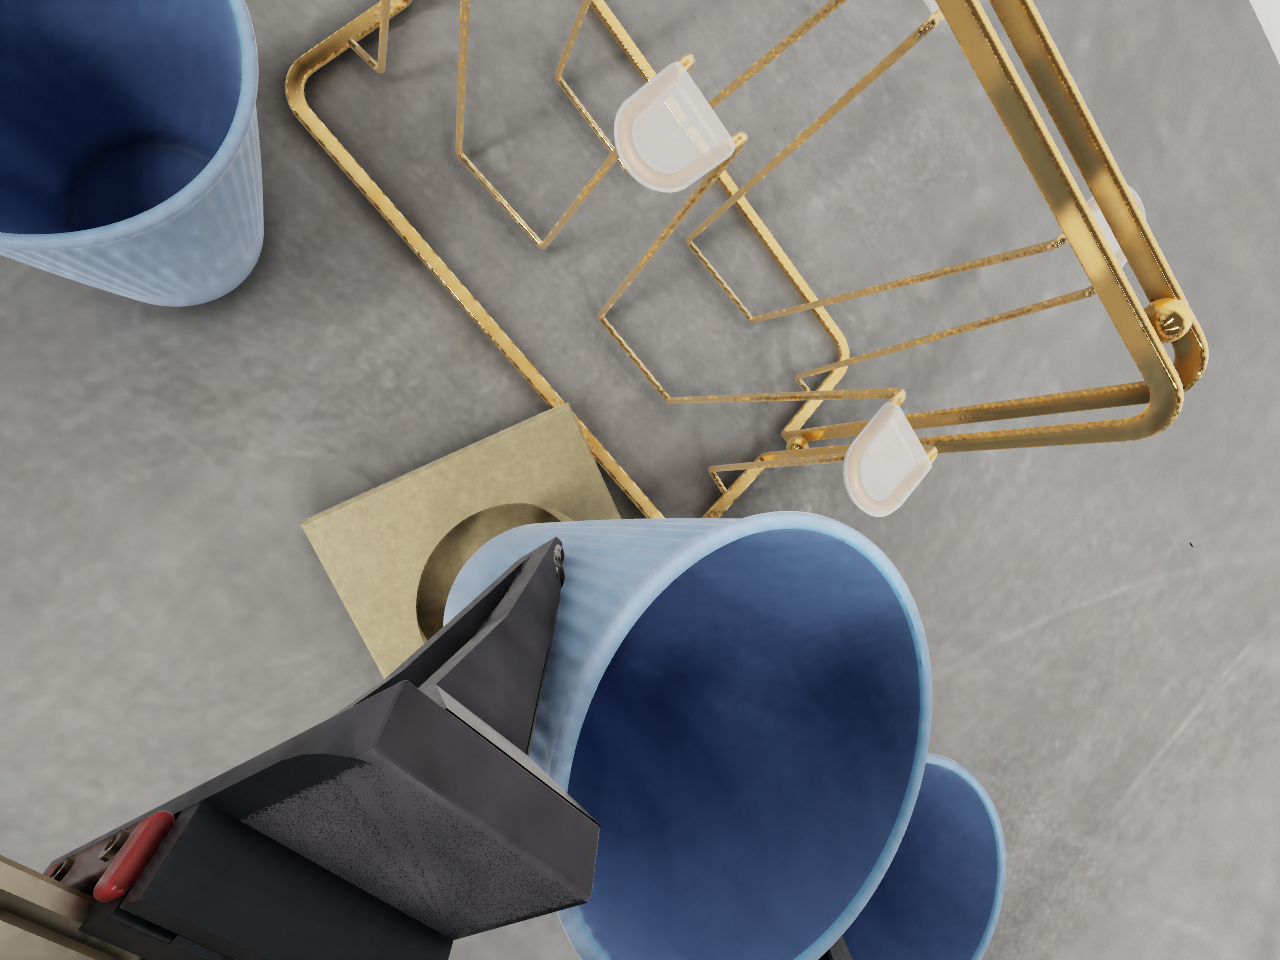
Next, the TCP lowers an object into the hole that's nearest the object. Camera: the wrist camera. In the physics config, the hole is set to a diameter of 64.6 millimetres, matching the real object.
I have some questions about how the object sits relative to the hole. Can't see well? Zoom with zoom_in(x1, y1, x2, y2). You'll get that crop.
zoom_in(340, 240, 1000, 900)
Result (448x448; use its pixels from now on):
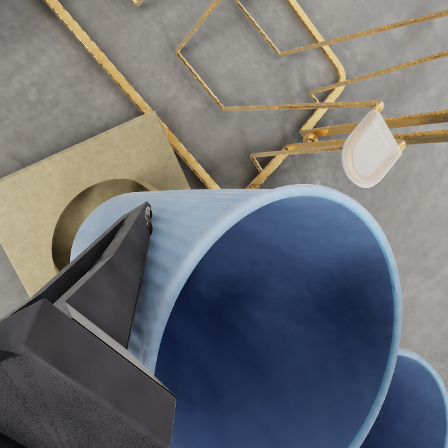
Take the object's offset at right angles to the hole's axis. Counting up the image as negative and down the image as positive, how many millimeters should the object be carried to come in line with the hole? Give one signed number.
-1.0 mm
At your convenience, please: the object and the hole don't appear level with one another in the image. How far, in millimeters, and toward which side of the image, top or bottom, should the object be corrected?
Toward the top, 1.0 mm
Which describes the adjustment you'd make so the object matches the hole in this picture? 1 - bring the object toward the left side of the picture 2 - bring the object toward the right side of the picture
1
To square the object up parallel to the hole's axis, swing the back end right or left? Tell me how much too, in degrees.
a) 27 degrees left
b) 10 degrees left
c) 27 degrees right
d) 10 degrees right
b
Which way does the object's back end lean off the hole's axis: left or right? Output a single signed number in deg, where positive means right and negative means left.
10
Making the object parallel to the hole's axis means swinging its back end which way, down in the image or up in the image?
Up
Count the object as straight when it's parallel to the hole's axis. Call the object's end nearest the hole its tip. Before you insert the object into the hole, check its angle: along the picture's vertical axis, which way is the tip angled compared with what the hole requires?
Up
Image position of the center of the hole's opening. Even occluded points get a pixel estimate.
x=120, y=244
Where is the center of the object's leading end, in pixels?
x=132, y=254
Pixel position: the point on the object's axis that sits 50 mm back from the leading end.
x=186, y=286
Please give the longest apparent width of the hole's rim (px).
135 px
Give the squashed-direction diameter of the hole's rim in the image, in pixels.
126 px
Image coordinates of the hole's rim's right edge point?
x=182, y=240
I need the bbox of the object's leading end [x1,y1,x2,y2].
[69, 192, 186, 316]
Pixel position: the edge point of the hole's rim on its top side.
x=120, y=178
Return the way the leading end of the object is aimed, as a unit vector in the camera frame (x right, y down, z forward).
[-0.52, -0.06, 0.85]
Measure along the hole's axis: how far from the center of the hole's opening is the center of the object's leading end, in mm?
Can't tell exactly when looking along the axis: probably 14 to 38 mm. A look from the side would help.
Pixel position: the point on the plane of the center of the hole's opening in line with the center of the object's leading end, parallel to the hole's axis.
x=123, y=245
